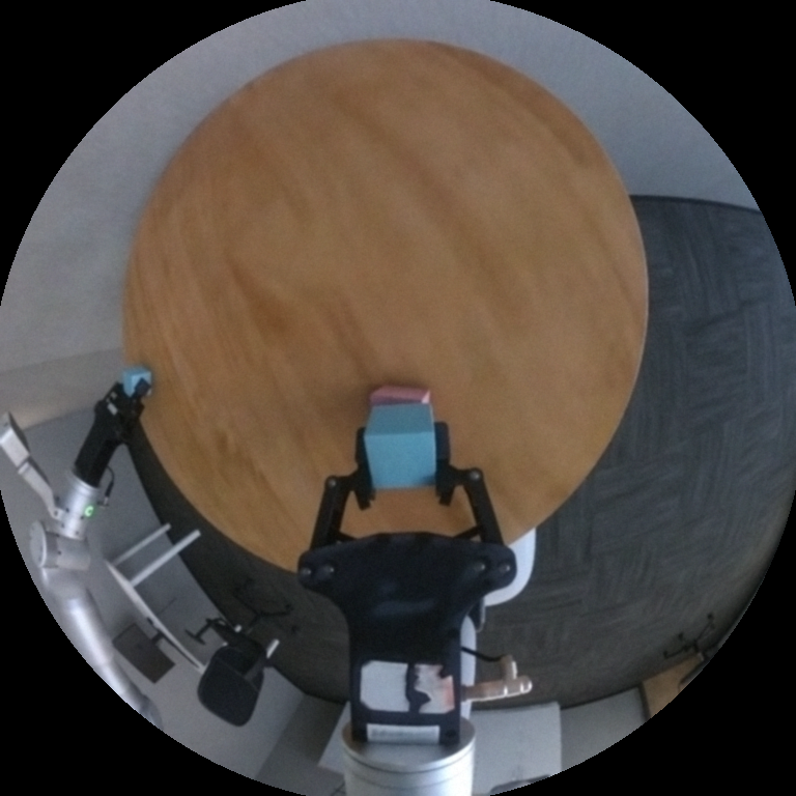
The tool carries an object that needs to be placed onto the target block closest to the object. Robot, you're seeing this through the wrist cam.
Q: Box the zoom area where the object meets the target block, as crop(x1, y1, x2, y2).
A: crop(330, 350, 480, 500)
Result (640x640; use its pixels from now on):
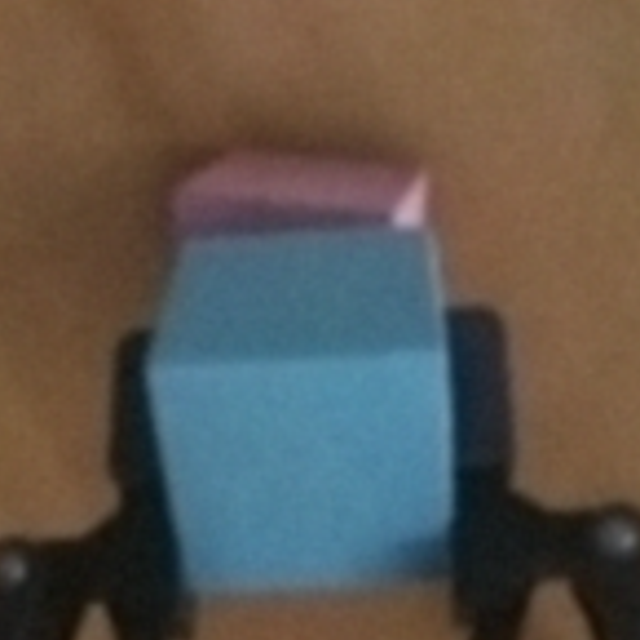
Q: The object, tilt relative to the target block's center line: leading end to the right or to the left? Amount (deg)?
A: left, 10°
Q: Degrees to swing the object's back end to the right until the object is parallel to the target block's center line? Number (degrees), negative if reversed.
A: -10
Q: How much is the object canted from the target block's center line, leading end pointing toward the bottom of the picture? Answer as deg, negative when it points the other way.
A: -11
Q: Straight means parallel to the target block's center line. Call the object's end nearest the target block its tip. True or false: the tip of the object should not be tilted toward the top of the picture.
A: True
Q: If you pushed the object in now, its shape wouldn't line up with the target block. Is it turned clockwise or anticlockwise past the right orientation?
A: It's turned anticlockwise past it.
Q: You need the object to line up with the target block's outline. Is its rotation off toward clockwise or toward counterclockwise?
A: It's off toward counterclockwise.
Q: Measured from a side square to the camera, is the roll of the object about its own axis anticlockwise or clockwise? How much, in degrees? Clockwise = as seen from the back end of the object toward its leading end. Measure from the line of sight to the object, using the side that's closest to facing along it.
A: anticlockwise, 8°
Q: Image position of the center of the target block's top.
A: (275, 311)
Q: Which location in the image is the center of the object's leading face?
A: (316, 339)
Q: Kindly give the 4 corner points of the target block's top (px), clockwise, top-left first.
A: (169, 187), (398, 212), (380, 433), (164, 401)
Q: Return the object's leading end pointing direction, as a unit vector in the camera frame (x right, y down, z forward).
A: [0.05, -0.40, 0.91]
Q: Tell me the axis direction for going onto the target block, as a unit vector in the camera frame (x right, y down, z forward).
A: [0.23, -0.22, 0.95]
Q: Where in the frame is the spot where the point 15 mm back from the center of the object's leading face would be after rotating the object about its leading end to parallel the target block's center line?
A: (288, 381)
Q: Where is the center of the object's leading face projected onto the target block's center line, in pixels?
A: (263, 327)
